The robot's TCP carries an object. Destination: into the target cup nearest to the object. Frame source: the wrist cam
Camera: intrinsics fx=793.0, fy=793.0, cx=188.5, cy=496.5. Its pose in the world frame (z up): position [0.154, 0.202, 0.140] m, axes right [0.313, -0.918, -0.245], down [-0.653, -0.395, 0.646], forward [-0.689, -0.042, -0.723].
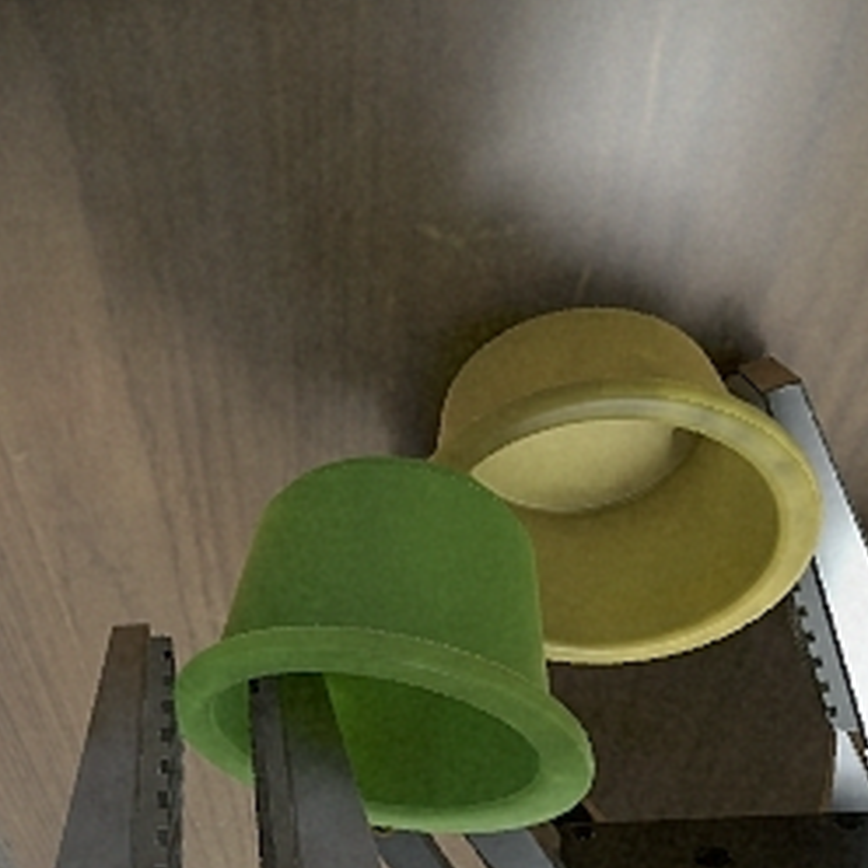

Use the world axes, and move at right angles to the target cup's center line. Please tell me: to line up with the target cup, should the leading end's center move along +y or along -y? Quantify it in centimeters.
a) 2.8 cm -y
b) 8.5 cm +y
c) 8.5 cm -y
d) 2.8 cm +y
a
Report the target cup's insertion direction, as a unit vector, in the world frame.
[0.00, 0.00, -1.00]
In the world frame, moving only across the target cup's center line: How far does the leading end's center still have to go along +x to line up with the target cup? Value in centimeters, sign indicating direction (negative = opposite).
1.0
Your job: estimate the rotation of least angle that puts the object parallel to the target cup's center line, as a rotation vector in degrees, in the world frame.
[-3, 9, 0]
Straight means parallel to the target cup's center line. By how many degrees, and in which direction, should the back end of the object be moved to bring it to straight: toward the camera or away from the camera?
9.1°, toward the camera
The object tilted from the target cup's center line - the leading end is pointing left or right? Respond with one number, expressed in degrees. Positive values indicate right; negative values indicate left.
2.6
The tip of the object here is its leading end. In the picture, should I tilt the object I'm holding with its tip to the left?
Yes
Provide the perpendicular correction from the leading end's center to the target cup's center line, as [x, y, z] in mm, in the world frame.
[9.9, -27.7, 0.0]
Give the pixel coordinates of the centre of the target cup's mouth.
(596, 548)
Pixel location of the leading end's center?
(390, 537)
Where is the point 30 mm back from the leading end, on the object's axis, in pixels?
(369, 724)
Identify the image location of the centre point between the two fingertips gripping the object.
(213, 701)
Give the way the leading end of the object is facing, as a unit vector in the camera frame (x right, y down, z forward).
[0.24, -0.76, 0.60]
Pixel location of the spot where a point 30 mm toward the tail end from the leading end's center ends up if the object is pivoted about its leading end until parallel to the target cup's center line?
(375, 705)
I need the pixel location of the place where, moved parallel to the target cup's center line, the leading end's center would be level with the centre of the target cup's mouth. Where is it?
(392, 517)
